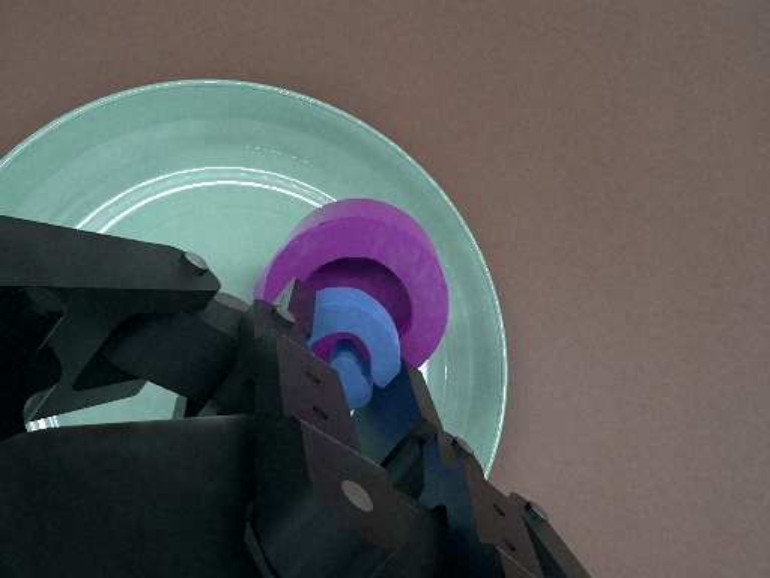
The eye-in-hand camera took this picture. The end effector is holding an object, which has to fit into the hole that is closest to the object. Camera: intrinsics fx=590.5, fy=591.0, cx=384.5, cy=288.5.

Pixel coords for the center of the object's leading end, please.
(341, 338)
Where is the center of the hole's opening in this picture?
(356, 309)
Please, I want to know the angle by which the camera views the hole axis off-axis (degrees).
22.2
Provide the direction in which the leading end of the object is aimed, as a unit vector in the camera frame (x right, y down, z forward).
[-0.01, -0.34, 0.94]
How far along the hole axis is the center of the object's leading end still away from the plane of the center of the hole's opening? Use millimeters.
10.4 mm
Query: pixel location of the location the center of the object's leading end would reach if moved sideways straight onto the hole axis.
(354, 323)
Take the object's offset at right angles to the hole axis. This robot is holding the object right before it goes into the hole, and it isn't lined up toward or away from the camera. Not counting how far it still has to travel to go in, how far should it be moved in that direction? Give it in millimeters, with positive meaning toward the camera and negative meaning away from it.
+5.1 mm
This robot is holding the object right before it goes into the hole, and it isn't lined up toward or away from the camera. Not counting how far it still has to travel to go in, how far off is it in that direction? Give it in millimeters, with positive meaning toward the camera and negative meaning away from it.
-5.1 mm
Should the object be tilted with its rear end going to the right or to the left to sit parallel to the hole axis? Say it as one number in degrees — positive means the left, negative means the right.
+0.1
